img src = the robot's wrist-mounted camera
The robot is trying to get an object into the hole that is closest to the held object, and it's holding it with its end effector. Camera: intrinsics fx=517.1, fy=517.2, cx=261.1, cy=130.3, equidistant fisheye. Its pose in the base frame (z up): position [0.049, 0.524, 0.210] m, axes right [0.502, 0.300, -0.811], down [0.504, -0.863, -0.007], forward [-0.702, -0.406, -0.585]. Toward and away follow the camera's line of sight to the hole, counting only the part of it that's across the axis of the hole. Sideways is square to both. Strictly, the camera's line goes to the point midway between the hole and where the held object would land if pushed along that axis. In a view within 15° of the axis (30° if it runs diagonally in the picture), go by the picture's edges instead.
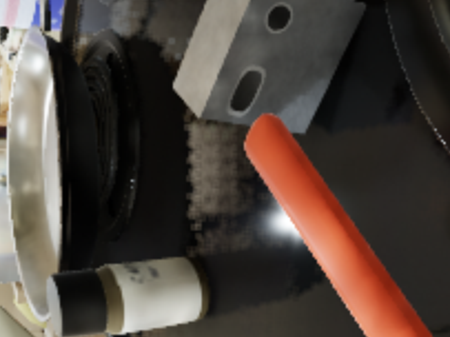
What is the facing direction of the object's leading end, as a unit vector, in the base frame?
[-0.99, 0.13, -0.05]

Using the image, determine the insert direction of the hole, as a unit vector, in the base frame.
[-1.00, 0.00, 0.00]

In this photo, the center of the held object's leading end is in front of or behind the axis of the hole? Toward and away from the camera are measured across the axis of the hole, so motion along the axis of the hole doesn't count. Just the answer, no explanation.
in front

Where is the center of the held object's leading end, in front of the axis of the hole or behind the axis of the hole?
in front

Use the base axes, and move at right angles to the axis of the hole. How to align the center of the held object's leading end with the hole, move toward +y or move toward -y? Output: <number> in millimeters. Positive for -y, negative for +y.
-2.0

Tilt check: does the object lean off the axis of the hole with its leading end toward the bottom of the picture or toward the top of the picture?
up

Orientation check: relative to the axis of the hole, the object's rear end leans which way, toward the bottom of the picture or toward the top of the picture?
down

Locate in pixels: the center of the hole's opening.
[246, 91]

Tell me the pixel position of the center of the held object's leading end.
[256, 126]

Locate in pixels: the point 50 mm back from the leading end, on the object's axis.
[329, 234]

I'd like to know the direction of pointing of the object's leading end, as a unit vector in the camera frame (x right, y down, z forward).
[-0.42, -0.61, 0.67]

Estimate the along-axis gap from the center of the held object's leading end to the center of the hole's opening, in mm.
23.7 mm

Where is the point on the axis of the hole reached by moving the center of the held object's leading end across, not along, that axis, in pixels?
[278, 121]

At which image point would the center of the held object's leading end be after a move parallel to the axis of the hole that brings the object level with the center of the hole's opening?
[225, 95]

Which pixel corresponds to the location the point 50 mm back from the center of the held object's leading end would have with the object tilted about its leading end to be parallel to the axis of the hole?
[345, 216]

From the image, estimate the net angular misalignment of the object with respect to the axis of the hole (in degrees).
8.0°
